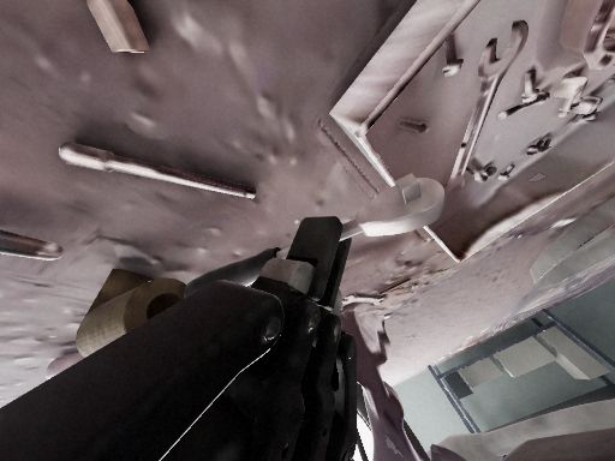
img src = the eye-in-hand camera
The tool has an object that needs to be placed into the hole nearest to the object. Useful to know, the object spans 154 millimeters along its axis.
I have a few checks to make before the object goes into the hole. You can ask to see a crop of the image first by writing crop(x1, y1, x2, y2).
crop(130, 220, 300, 390)
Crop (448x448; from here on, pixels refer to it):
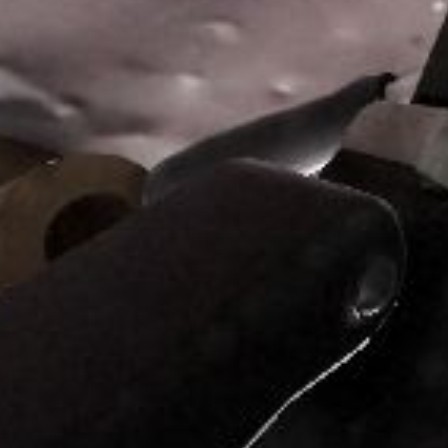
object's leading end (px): [160, 197]
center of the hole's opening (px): [95, 237]
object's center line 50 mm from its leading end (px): [305, 137]
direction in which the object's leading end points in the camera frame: [-0.86, 0.38, 0.34]
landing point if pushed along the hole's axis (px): [122, 212]

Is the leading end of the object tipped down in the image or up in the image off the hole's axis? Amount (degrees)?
down, 0.5 deg

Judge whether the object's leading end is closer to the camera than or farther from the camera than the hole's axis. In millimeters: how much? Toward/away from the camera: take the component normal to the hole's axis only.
farther, 8.0 mm

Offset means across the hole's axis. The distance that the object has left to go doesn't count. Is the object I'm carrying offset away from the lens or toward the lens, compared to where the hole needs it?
It's offset away from the lens.
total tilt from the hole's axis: 0.6 deg
